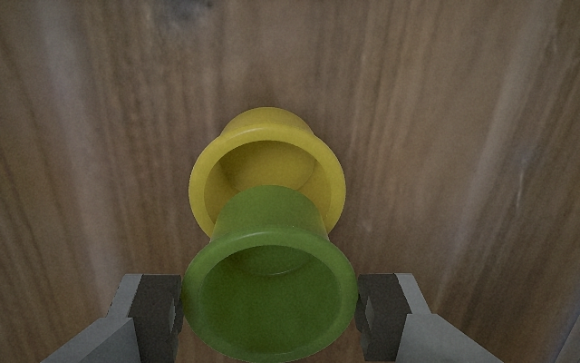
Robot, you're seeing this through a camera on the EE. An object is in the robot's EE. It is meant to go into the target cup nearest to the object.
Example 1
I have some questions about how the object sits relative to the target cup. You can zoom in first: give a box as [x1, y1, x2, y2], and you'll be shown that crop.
[140, 90, 410, 360]
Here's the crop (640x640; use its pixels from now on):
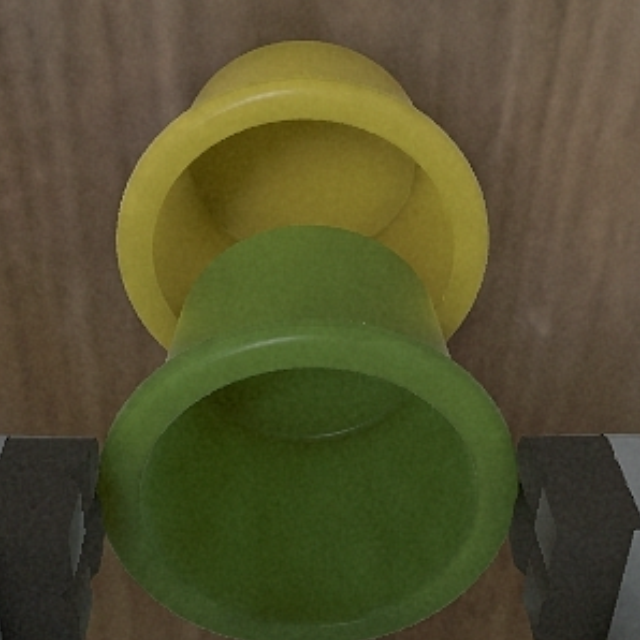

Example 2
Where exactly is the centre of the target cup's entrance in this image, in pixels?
(304, 259)

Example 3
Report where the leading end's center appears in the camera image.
(308, 336)

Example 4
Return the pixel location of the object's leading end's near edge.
(307, 223)

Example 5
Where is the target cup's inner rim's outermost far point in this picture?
(306, 379)

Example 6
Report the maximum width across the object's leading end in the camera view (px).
257

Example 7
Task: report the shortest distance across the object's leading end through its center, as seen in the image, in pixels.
213

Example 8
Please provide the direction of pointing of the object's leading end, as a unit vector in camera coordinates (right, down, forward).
[-0.05, -0.47, 0.88]

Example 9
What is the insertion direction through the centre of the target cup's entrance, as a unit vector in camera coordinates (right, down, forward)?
[-0.05, -0.49, 0.87]

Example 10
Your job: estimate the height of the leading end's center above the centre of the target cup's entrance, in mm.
1.2

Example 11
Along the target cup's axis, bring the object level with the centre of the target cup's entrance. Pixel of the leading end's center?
(308, 331)

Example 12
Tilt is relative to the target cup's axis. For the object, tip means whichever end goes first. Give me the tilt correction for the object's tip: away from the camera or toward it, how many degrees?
Toward the camera, 2°

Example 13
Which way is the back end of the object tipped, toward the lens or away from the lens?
Toward the lens

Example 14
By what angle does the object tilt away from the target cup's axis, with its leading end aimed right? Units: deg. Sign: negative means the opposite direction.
0

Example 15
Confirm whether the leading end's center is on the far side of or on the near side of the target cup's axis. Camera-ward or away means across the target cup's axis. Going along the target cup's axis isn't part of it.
far side

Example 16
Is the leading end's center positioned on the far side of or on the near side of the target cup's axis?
far side
